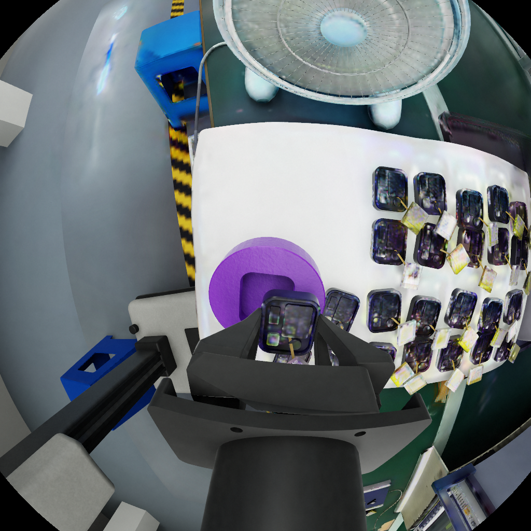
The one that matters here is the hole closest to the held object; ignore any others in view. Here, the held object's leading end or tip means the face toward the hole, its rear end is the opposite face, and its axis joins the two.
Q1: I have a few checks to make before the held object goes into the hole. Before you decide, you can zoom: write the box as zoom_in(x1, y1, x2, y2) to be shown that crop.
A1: zoom_in(220, 220, 370, 370)
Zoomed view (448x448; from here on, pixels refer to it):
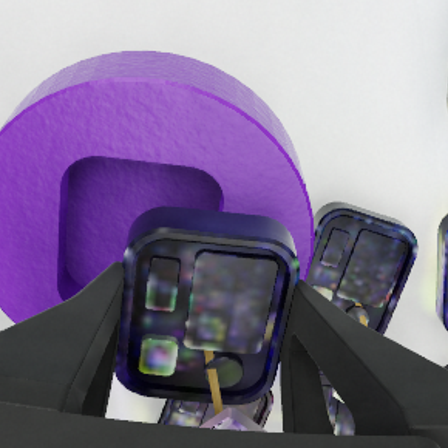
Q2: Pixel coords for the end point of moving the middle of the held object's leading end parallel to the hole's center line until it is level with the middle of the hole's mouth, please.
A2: (203, 258)
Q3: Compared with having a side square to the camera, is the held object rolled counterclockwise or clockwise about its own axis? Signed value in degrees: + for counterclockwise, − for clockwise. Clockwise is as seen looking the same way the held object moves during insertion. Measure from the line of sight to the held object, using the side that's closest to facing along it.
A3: -8
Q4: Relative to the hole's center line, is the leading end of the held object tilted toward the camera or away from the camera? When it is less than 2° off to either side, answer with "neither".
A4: Away
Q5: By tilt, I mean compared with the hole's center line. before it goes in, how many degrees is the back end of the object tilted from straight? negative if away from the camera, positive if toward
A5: +4°
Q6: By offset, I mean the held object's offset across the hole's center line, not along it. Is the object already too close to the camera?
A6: No
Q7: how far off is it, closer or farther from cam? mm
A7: farther, 1 mm
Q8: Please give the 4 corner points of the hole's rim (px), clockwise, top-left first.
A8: (61, 151), (229, 171), (202, 330), (56, 311)
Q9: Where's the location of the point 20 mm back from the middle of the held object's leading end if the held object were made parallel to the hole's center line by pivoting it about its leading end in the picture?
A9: (201, 349)
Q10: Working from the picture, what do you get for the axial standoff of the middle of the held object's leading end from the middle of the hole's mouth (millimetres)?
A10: 17 mm
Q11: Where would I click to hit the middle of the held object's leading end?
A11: (202, 296)
